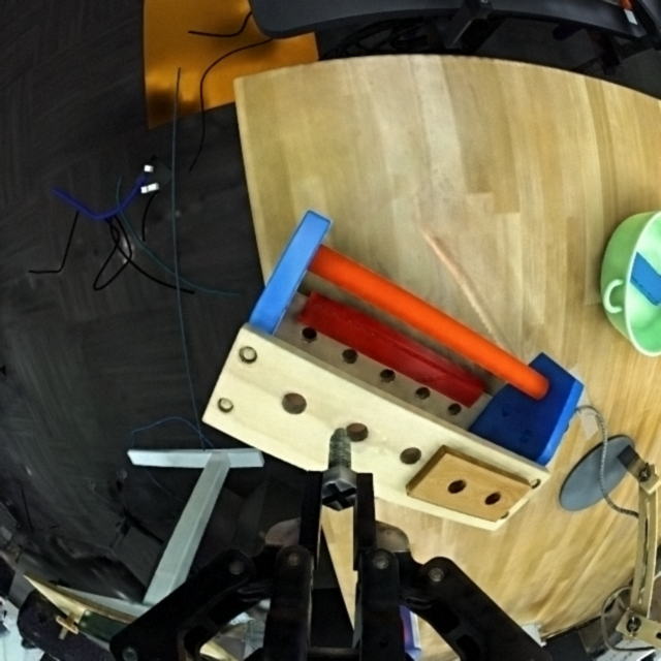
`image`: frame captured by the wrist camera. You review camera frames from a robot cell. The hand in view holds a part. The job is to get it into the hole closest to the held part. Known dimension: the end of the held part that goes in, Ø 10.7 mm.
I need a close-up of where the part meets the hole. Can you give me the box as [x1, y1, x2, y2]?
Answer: [280, 380, 400, 500]
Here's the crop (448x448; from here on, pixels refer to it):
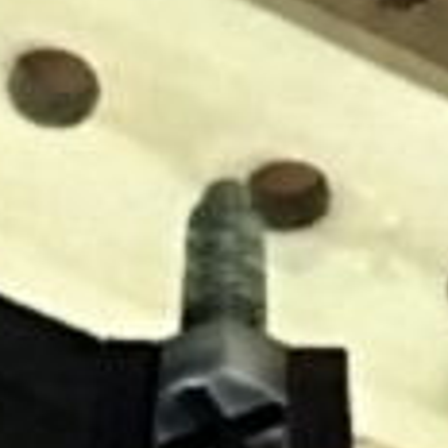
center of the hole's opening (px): (286, 197)
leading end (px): (226, 197)
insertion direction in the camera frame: [0.03, -0.33, 0.94]
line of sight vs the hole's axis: 36.9 deg
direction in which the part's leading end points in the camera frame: [0.04, -0.26, 0.97]
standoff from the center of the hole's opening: 11 mm
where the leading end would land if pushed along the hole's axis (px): (226, 155)
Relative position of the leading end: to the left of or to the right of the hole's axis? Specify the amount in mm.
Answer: 9 mm left
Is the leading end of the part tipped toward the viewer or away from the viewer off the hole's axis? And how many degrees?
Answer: 4.6 deg away
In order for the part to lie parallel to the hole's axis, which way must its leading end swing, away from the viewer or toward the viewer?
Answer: toward
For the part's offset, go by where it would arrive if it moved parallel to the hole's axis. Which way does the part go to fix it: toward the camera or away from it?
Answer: Away from the camera, 8 mm.
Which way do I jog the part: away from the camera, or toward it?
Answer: away
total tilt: 4.6 deg
